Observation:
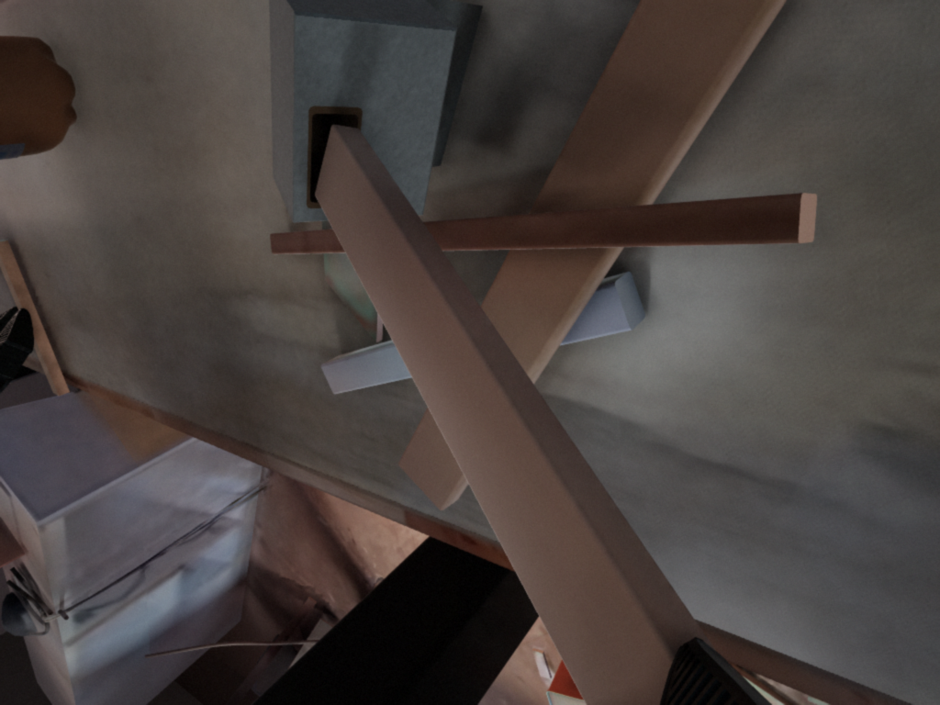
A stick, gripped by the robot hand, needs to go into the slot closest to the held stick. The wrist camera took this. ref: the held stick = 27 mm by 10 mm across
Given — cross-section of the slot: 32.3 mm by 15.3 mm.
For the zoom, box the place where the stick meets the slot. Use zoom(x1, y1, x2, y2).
zoom(110, 0, 480, 370)
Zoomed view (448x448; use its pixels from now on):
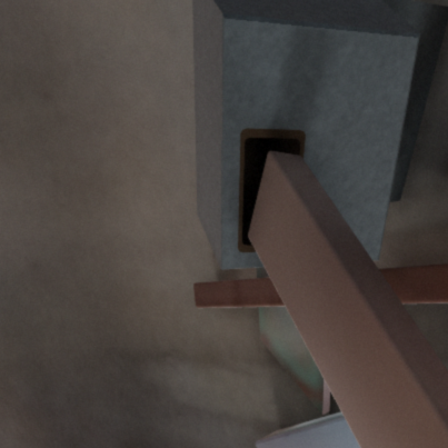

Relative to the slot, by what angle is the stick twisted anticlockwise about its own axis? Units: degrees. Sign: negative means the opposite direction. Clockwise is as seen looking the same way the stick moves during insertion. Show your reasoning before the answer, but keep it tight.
Across its leading end, its midline runs from [257, 195] to [290, 200]
Matched to the slot, that would run from [256, 198] to [291, 197]
So it's rolled about 10° clockwise
Final answer: -10

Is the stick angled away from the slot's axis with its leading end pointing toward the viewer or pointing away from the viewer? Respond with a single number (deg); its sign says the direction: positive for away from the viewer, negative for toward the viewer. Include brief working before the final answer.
If it were straight, the stick would be seen about 32° from end-on
It's seen about 35° from end-on
Its rear end leans 35 - 32 = 3° away from the viewer, so its leading end points toward the viewer
Final answer: -3

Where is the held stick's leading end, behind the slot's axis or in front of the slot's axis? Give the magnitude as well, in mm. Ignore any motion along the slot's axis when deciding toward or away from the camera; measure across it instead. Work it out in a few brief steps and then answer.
Leading end at [274, 198], slot at [270, 194]
Gap along the axis ≈ 2.6 mm
Pushed straight in, it lands at [271, 193]
Its miss has a component of 0.1 px toward the viewer
Scale that way ≈ 3.23 px/mm
Offset = 0.1 / 3.23 = 0.0 mm
Final answer: 0.0 mm

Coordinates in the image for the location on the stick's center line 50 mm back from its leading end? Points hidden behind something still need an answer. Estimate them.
[340, 307]

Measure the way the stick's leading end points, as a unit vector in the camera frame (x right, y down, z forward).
[-0.45, -0.71, 0.54]

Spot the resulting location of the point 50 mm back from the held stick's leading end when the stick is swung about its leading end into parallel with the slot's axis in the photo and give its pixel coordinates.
[334, 301]
